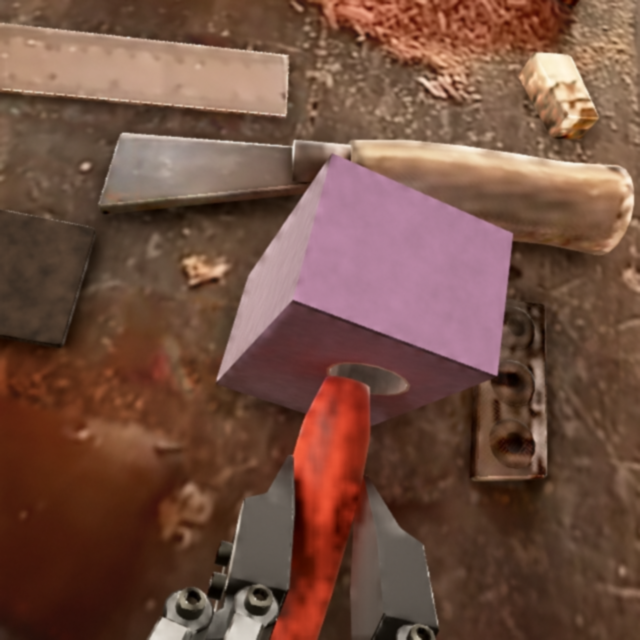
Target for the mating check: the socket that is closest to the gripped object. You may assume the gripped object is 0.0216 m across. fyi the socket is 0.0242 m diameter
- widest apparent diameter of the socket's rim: 79 px
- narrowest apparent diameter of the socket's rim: 26 px
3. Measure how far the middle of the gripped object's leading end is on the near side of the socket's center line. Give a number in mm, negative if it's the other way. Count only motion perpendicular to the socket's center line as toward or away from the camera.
0.9
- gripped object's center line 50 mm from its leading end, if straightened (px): [311, 551]
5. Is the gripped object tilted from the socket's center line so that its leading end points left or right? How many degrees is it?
right, 1°
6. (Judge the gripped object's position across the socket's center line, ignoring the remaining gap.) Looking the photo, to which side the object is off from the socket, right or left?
Left
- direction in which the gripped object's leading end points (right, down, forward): [0.24, -0.92, 0.30]
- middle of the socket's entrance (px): [367, 379]
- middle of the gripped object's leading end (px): [347, 383]
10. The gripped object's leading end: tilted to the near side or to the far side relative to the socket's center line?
near side
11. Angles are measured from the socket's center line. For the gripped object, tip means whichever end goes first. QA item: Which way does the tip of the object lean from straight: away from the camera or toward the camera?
The tip leans 6° toward the camera.
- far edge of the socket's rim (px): [364, 391]
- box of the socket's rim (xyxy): [329, 363, 406, 394]
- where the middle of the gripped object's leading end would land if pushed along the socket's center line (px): [349, 374]
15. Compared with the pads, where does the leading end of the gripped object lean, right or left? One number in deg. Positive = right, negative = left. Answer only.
0
